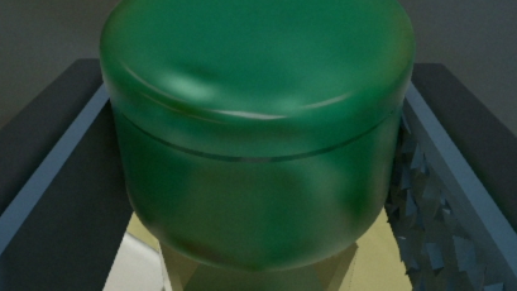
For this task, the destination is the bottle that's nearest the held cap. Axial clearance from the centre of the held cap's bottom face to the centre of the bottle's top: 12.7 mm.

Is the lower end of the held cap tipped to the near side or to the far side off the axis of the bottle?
Near side

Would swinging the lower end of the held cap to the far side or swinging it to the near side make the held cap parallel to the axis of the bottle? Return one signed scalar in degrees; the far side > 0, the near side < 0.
+6.1
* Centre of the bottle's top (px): (255, 239)
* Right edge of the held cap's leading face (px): (387, 169)
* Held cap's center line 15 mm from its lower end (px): (255, 77)
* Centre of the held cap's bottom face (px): (256, 168)

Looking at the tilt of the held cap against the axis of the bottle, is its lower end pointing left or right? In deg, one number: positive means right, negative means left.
+1.0

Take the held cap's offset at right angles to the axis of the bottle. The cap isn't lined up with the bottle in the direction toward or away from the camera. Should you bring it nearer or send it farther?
Nearer
